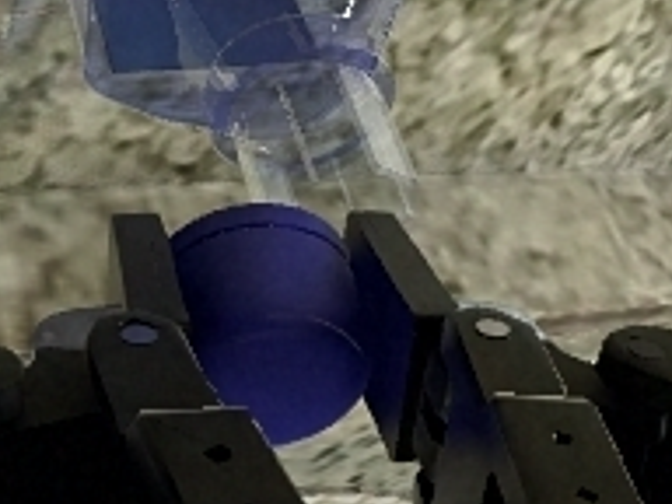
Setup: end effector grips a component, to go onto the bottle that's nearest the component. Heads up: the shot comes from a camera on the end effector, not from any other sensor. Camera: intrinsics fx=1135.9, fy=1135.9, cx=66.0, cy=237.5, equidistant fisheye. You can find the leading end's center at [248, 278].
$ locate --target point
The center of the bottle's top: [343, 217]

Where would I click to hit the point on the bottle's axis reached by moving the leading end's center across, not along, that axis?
[352, 243]

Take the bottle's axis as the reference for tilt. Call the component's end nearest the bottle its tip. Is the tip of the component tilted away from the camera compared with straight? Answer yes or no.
yes

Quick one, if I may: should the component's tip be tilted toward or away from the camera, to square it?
Toward

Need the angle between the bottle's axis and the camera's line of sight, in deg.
60

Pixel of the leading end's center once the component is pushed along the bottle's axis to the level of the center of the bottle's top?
[241, 253]

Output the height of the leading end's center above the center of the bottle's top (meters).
0.005

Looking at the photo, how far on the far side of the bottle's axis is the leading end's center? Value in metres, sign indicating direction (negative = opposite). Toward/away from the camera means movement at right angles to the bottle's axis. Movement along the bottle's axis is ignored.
0.000

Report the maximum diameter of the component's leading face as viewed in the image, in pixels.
204

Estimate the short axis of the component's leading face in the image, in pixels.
139

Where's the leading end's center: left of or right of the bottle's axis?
left

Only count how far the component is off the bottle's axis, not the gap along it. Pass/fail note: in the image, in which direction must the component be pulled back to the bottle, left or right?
Right

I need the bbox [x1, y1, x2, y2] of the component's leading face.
[147, 203, 349, 345]

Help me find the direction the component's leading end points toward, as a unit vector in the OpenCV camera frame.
[-0.02, -0.70, 0.72]

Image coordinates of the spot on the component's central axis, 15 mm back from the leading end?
[262, 353]

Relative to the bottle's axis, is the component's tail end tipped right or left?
left
